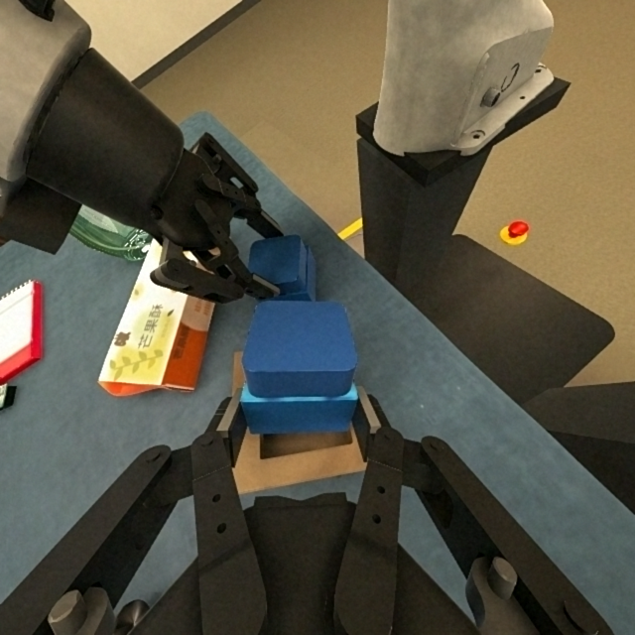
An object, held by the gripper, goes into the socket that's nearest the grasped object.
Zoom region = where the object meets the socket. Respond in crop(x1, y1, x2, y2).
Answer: crop(220, 310, 440, 530)
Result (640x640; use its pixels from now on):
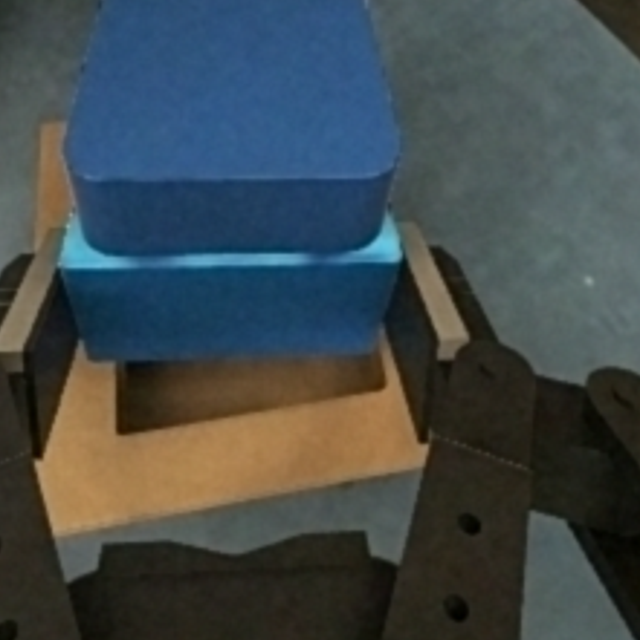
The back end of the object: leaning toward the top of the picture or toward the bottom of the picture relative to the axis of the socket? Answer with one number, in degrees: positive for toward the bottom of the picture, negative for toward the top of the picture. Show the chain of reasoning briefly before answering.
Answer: Leading end at (233, 230)
50 mm back along its center line: (234, 92)
If it were straight, that would be at (228, 151)
The difference has a component of 64.0 px toward the top of the picture
At about 4.51 px/mm, that's 64.0 / 4.51 = 14.2 mm
Its back end leans asin(14.2 / 50) = 16° that way, so its leading end points toward the bottom of the picture
Answer: -16
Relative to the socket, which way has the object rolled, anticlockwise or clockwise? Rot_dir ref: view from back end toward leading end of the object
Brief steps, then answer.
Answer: Across its leading end, its midline runs from (108, 233) to (356, 228)
Matched to the socket, that would run from (106, 245) to (353, 217)
So it's rolled about 6° clockwise
Answer: Clockwise
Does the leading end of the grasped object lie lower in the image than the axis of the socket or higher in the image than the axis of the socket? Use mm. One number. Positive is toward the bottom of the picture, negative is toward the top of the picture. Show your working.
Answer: Leading end at (233, 230), socket at (239, 271)
Gap along the axis ≈ 13.5 mm
Pushed straight in, it lands at (234, 246)
Its miss has a component of 24.9 px toward the top of the picture
Scale that way ≈ 3.79 px/mm
Offset = 24.9 / 3.79 = 6.6 mm
Answer: -6.6
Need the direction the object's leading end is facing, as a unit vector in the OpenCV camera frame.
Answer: [-0.05, 0.78, 0.62]
